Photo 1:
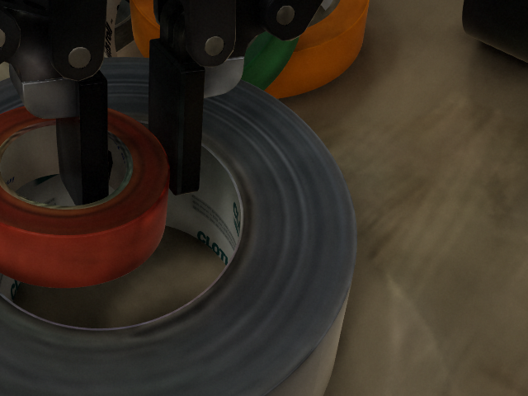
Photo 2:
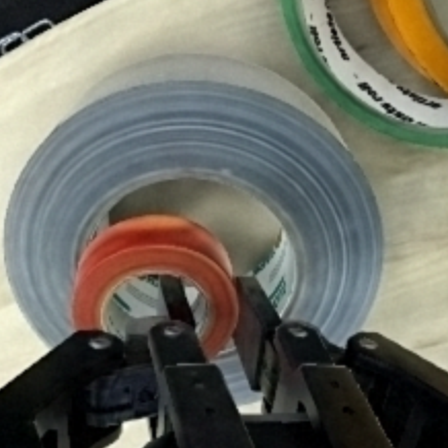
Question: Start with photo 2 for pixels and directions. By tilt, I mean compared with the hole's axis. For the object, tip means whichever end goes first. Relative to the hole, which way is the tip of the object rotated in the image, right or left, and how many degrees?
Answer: Left, 9 degrees

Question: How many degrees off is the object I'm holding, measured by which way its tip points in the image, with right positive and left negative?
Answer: -9°

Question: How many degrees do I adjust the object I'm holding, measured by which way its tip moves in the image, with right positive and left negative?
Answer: 9°

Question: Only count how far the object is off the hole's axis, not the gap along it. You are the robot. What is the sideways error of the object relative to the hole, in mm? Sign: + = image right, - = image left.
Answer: -12 mm

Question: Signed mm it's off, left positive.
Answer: 12 mm

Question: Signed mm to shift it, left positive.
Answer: -12 mm

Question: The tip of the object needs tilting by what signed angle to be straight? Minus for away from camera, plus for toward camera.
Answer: +3°

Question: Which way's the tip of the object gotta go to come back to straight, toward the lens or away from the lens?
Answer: Toward

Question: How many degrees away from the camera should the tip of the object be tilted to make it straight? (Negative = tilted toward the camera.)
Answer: -3°
